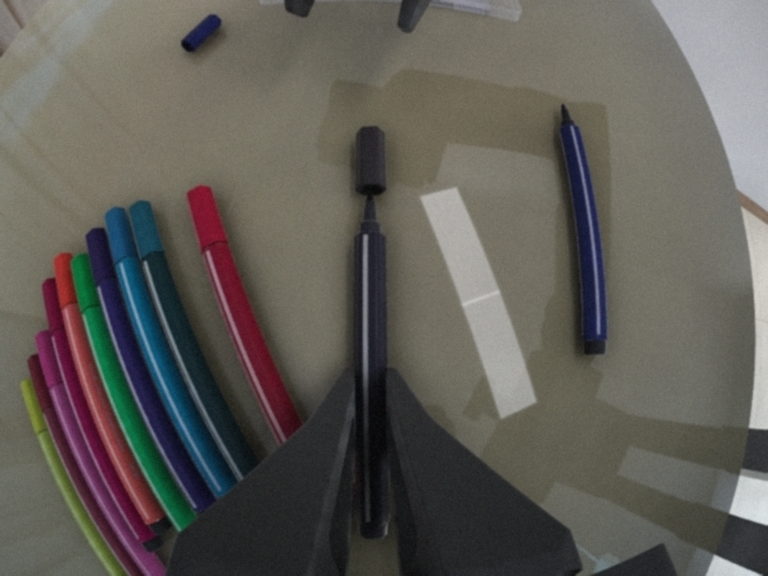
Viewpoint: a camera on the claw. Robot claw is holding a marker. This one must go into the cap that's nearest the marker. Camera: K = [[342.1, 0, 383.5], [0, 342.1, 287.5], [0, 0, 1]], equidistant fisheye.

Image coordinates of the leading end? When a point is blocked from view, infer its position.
[370, 191]
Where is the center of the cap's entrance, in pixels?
[370, 190]
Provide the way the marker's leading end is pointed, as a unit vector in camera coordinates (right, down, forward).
[-0.01, -0.97, 0.22]
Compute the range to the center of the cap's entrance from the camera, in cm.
12.6 cm
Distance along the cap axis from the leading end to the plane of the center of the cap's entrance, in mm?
0.9 mm
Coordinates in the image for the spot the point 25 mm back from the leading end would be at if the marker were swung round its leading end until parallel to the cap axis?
[371, 257]
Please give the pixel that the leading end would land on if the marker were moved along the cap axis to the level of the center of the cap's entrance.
[370, 189]
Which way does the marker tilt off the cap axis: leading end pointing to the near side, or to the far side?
far side
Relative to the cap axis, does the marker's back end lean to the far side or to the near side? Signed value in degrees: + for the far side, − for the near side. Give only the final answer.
-2
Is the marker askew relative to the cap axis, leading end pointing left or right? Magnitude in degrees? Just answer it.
right, 1°
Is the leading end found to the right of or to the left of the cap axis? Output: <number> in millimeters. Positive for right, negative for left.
-0.3
